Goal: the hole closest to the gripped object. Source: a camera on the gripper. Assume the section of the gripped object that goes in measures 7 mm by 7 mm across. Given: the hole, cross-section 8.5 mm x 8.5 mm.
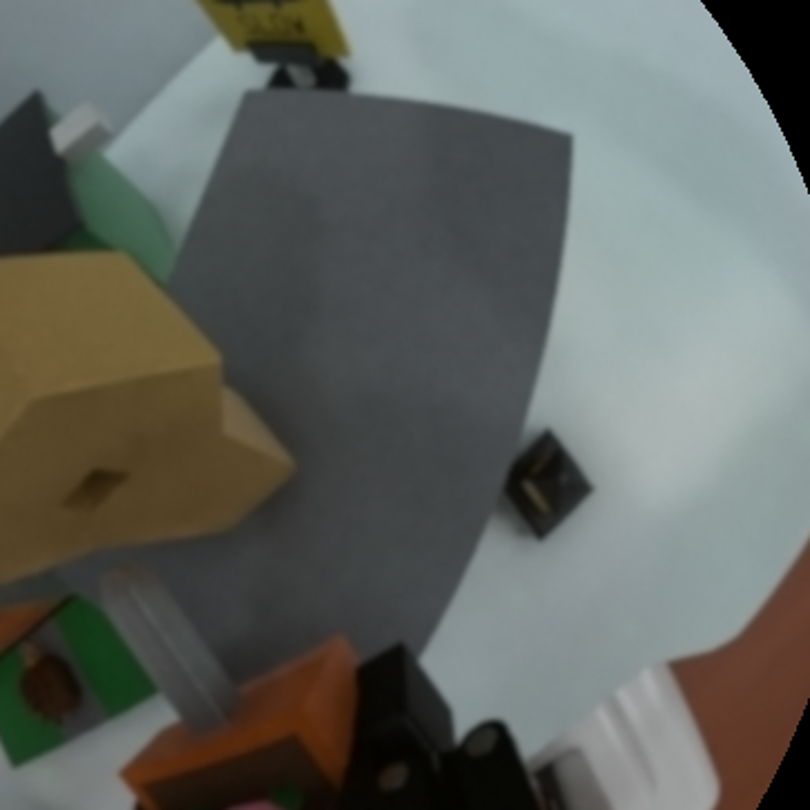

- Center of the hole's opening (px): x=93, y=491
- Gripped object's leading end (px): x=114, y=569
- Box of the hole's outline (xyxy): [54, 468, 132, 510]
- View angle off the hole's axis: 65°
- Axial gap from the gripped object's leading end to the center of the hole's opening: 7.7 mm
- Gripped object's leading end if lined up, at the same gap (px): x=121, y=537
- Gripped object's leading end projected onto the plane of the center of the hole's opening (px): x=90, y=528
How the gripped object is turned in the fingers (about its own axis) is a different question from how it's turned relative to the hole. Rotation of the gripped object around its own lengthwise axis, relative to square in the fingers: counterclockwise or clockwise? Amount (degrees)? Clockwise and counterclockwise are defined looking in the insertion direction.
Counterclockwise, 2°
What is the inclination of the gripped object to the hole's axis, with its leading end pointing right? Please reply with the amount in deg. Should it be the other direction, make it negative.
-3
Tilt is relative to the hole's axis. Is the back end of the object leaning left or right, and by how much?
Right, 3°
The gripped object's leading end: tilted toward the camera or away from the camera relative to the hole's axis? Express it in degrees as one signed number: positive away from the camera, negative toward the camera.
-11
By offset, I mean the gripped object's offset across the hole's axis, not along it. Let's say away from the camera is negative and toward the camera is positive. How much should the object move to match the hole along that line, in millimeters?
+11.4 mm
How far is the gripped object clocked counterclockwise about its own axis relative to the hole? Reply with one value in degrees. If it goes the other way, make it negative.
6
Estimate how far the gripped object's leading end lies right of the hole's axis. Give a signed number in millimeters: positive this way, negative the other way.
-3.2
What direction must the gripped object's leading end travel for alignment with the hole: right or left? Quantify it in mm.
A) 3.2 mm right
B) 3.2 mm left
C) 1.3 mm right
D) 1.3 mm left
A
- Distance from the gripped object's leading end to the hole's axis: 11.9 mm
